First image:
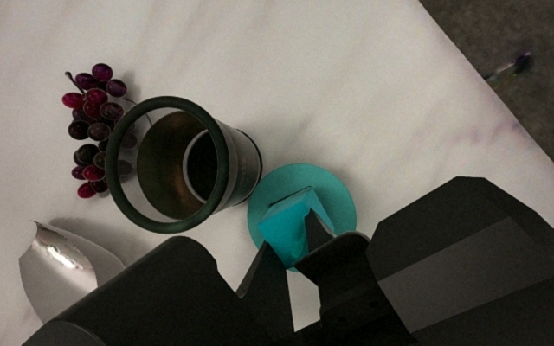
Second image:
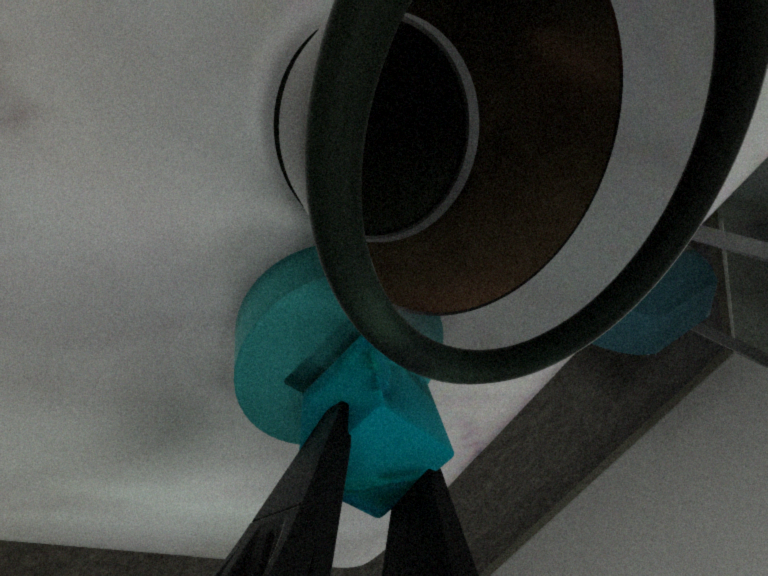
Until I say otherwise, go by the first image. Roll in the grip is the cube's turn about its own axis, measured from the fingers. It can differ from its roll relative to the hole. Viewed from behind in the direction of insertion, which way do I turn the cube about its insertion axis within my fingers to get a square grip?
Anticlockwise
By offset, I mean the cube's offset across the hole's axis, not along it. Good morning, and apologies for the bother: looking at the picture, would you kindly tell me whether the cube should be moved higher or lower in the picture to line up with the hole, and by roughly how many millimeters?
Lower, by 3.0 mm
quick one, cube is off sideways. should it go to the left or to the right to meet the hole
to the left
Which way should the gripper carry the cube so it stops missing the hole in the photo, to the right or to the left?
It should carry it to the left.
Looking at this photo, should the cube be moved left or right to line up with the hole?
It should be moved left.
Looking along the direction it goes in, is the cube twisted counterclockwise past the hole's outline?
Yes.
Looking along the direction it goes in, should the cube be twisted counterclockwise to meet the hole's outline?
No.
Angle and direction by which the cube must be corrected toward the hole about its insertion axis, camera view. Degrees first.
3.0° clockwise
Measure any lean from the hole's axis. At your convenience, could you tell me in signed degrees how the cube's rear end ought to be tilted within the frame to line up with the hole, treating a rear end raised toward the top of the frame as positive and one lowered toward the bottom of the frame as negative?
+8.1°
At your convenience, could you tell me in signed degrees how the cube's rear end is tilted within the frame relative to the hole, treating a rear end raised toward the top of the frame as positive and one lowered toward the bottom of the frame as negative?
-8.1°
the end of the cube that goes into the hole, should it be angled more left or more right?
left
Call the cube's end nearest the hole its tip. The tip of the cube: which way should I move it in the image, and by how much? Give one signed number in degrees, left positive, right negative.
6.6°
